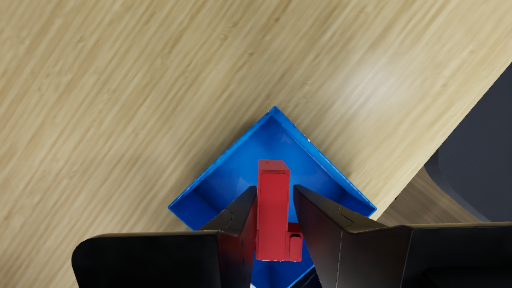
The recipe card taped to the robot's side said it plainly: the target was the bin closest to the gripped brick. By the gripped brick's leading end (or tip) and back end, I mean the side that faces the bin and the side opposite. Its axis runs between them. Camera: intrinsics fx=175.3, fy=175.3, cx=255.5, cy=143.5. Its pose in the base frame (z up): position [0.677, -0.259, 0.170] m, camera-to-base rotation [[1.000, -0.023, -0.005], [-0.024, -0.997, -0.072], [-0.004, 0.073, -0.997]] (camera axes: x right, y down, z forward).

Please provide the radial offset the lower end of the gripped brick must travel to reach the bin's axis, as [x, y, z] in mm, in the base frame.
[2.9, -13.9, 0.0]
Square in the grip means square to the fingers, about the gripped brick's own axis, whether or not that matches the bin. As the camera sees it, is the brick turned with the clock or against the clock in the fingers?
with
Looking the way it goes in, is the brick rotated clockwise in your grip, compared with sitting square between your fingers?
Yes
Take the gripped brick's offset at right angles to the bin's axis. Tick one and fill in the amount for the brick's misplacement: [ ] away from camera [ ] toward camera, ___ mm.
Toward camera, 14.2 mm
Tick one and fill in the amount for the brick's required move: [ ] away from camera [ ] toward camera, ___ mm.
Away from camera, 14.2 mm
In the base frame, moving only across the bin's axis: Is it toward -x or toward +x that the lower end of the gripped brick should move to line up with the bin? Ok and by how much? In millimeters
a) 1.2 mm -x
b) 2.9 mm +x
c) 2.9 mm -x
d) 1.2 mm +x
b
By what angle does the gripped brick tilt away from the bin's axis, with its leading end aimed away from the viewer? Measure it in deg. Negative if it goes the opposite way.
-1
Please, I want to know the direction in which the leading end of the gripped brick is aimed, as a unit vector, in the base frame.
[0.01, 0.01, -1.00]
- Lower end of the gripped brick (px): (269,195)
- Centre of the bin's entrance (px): (272,208)
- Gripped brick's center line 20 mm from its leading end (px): (271,208)
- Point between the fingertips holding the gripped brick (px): (271,193)
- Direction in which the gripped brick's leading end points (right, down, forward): [0.01, -0.09, 1.00]
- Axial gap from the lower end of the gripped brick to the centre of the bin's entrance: 10.2 mm
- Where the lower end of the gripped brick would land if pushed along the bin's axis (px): (268,189)
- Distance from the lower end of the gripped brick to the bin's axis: 14.2 mm
